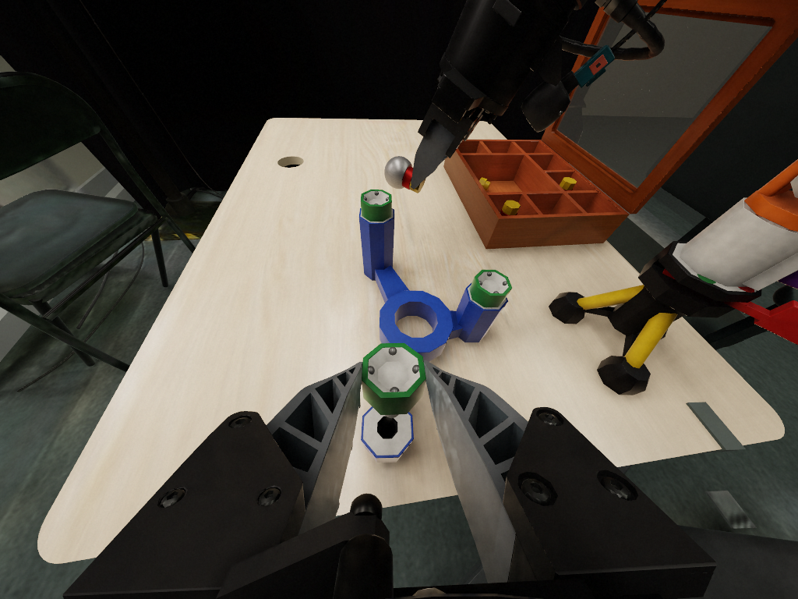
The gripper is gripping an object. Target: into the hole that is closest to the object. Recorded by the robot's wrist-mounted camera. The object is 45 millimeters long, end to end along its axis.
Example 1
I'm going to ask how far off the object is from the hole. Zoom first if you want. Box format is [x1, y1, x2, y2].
[350, 360, 450, 460]
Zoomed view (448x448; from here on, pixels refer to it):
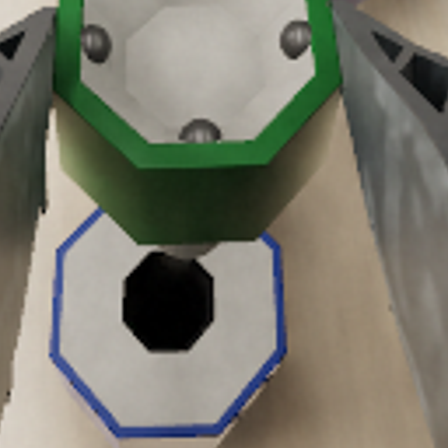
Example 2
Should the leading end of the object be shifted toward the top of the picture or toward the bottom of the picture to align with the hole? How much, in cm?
0.4 cm down
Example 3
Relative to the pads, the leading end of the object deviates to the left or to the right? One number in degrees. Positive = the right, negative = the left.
0
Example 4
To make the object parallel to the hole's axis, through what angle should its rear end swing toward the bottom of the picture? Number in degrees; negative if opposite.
+12
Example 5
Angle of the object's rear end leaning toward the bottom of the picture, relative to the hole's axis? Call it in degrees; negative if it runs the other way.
-12
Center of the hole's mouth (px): (168, 300)
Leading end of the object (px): (186, 223)
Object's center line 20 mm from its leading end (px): (190, 149)
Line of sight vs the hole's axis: 10°
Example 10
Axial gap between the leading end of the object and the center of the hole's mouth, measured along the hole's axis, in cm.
Unclear from nearly end-on: probably 3 to 5 cm. A side view would settle it.
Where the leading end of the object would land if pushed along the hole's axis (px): (181, 274)
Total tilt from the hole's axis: 12°
